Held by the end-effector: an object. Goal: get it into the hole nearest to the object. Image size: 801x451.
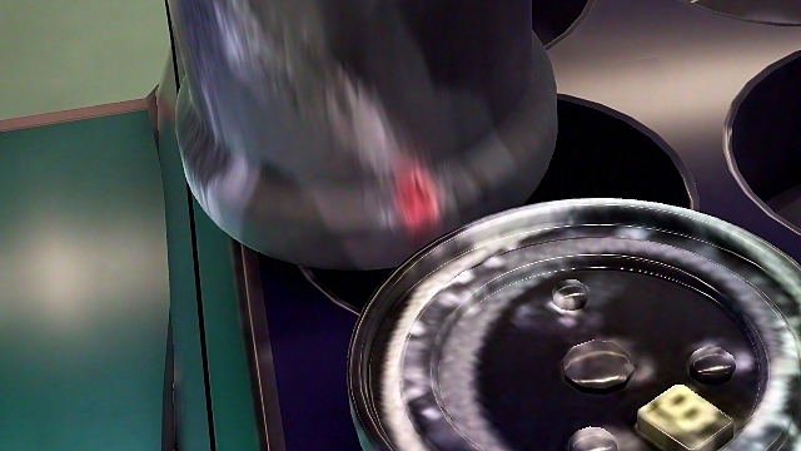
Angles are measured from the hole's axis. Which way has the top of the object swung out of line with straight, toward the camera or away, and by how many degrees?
Toward the camera, 6°
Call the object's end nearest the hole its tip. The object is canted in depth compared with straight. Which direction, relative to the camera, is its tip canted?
Away from the camera
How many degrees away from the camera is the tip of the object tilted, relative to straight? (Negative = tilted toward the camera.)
6°
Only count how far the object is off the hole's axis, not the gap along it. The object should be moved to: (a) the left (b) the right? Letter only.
b
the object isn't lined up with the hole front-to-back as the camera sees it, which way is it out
back, away from the camera
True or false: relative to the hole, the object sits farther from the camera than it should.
True
